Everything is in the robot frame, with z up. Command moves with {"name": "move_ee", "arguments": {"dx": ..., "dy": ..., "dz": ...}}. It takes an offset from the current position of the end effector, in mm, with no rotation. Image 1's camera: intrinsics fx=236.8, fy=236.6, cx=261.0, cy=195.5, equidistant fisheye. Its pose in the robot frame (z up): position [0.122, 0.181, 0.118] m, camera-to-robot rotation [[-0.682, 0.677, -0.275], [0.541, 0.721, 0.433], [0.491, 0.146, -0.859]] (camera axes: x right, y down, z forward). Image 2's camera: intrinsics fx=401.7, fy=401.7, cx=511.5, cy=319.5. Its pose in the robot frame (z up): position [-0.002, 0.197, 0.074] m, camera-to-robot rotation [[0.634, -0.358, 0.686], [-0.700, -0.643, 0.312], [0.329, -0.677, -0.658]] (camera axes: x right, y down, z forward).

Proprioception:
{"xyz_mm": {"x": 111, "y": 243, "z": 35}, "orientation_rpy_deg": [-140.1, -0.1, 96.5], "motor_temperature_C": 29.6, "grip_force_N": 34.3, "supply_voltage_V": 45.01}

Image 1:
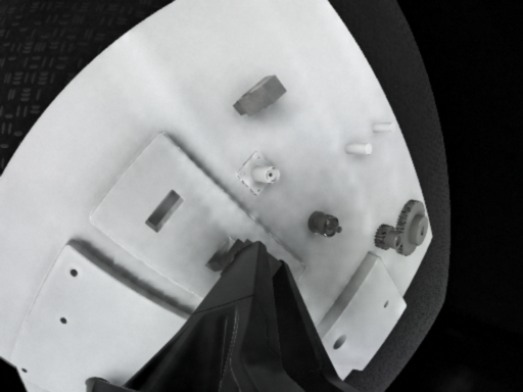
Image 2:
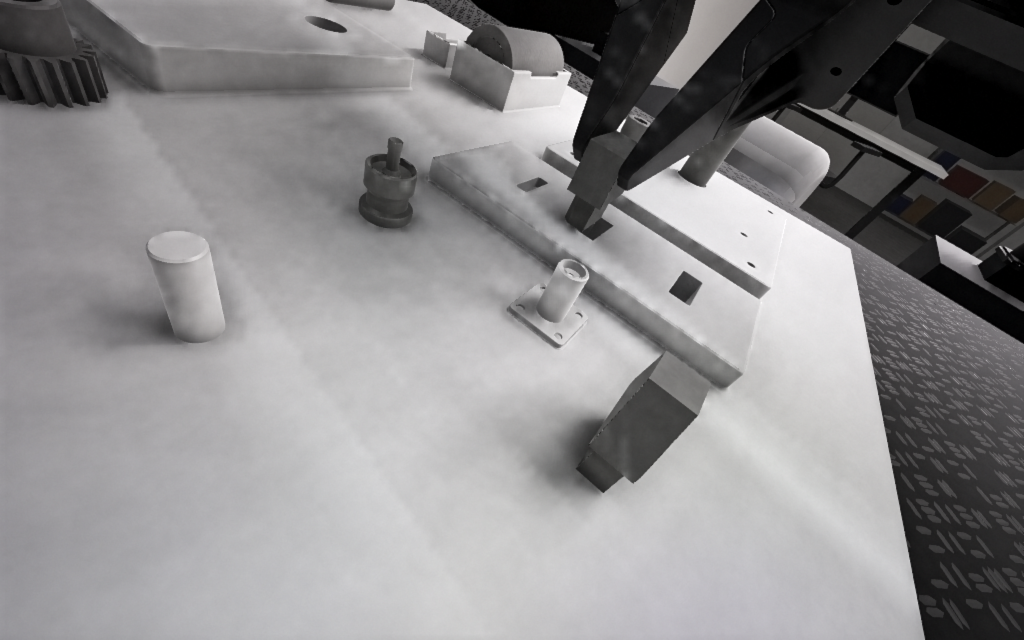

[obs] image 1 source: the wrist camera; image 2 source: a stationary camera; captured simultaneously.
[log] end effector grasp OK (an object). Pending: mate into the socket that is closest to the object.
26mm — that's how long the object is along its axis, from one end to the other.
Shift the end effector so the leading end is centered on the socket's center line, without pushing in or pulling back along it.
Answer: {"name": "move_ee", "arguments": {"dx": 4, "dy": -3, "dz": 0}}
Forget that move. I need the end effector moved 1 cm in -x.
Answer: {"name": "move_ee", "arguments": {"dx": -10, "dy": 0, "dz": 0}}
